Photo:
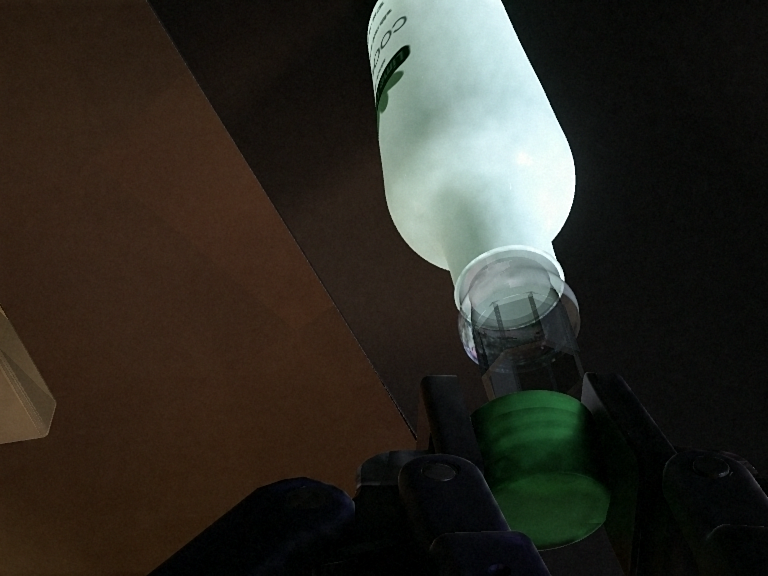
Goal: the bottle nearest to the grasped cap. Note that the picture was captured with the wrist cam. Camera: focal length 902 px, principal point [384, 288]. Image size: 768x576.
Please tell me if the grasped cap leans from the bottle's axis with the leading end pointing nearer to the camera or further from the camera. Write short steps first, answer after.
Leading end at [525, 432]
10 mm back along its center line: [534, 478]
If it were straight, that would be at [536, 475]
The difference has a component of 2.0 px further from the camera
At about 3.51 px/mm, that's 2.0 / 3.51 = 0.6 mm
Its tail end leans asin(0.6 / 10) = 3° that way, so its leading end points nearer to the camera
Answer: Nearer
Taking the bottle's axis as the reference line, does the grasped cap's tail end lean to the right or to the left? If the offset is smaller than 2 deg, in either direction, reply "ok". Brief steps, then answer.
Leading end at [525, 432]
10 mm back along its center line: [534, 478]
If it were straight, that would be at [536, 475]
The difference has a component of 2.6 px to the left
At about 5.75 px/mm, that's 2.6 / 5.75 = 0.5 mm
Its tail end leans asin(0.5 / 10) = 3° that way, so its leading end points to the right
Answer: Left
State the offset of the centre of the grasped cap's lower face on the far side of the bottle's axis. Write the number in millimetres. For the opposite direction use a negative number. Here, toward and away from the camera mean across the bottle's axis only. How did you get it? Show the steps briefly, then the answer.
Leading end at [525, 432], bottle at [534, 378]
Gap along the axis ≈ 14.9 mm
Pushed straight on, it lands at [511, 374]
Its miss has a component of 9.5 px nearer to the camera
Scale that way ≈ 3.49 px/mm
Offset = 9.5 / 3.49 = 2.7 mm
Answer: -2.7
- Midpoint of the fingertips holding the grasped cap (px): [520, 423]
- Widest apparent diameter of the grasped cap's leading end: 139 px
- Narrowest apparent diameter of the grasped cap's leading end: 84 px
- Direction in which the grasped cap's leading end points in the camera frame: [-0.04, -0.69, 0.72]
